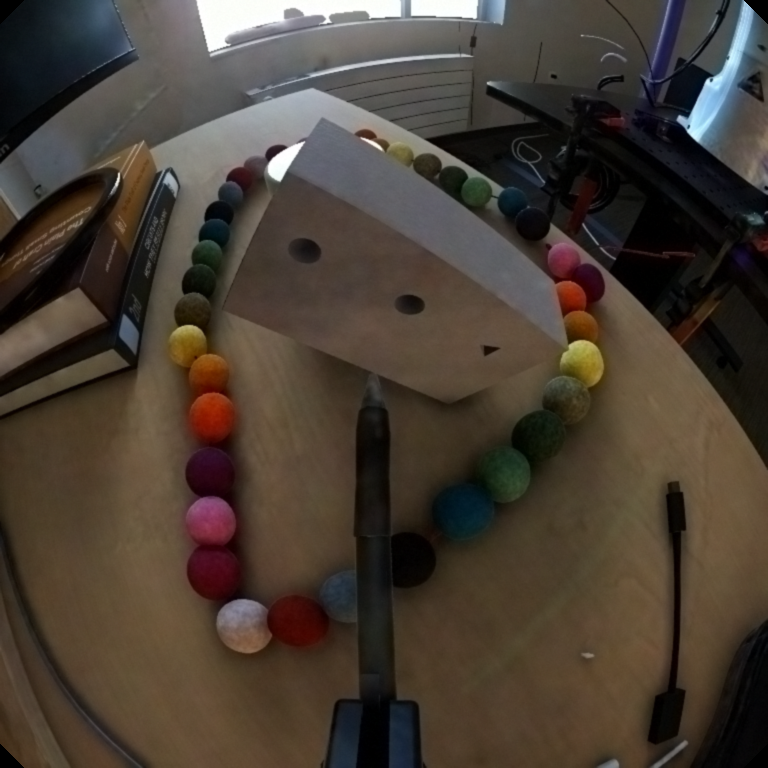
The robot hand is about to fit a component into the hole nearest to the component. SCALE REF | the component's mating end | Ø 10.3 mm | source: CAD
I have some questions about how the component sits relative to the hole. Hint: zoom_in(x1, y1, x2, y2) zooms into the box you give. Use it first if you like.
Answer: zoom_in(170, 220, 480, 530)
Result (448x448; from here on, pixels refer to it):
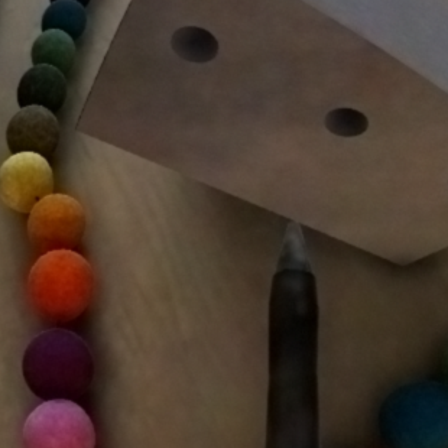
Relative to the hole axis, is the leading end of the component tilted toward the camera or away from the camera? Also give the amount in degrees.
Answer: away, 1 degree
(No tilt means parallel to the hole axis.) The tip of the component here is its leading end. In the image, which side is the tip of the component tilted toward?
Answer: Left
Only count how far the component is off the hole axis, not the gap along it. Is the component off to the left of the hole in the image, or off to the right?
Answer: It's off to the left.
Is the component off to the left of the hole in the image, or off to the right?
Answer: It's off to the left.
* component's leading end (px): (293, 223)
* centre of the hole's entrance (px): (346, 122)
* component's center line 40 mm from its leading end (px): (295, 406)
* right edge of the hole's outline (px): (368, 125)
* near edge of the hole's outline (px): (348, 108)
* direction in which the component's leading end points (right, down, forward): [-0.02, -0.88, 0.47]
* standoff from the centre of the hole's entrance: 30 mm
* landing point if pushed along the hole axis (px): (307, 119)
